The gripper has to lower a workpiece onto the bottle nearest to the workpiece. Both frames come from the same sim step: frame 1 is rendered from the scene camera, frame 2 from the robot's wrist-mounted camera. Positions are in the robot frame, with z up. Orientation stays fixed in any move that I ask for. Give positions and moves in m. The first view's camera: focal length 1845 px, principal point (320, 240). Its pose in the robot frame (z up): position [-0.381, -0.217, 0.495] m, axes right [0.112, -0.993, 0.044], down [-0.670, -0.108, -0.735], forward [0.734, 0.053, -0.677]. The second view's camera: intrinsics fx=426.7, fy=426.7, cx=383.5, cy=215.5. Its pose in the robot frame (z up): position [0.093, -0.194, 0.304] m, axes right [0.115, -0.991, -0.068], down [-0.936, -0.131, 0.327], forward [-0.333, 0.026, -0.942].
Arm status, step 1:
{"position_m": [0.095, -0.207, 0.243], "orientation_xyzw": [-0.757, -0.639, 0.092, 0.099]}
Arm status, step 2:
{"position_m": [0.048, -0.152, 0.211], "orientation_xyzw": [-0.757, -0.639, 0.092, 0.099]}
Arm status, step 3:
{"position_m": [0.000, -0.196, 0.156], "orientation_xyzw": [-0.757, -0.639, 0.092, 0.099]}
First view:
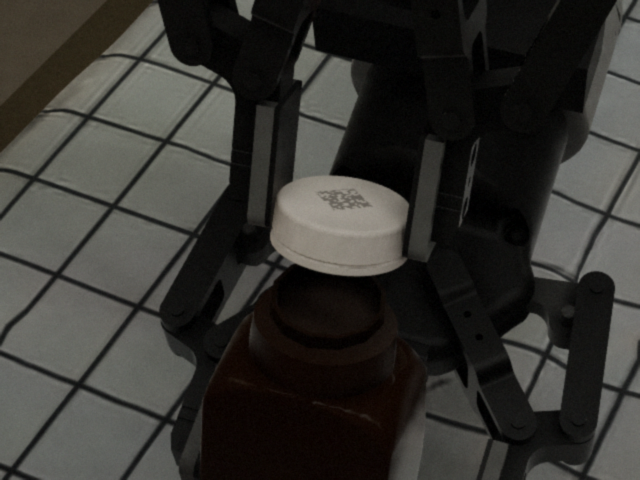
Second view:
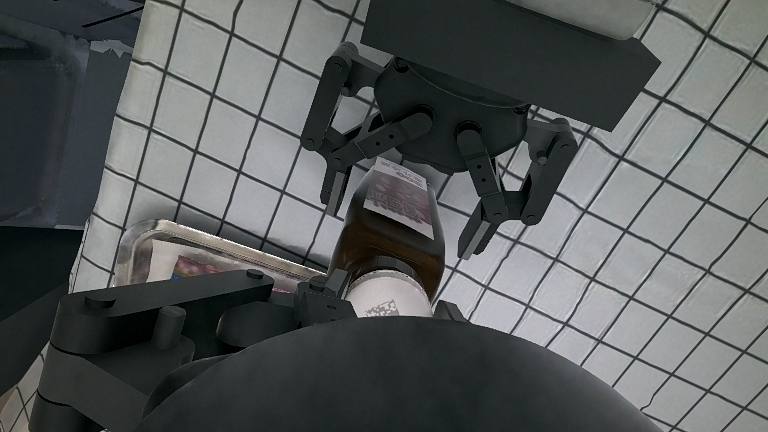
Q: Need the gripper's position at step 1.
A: [0.095, -0.207, 0.243]
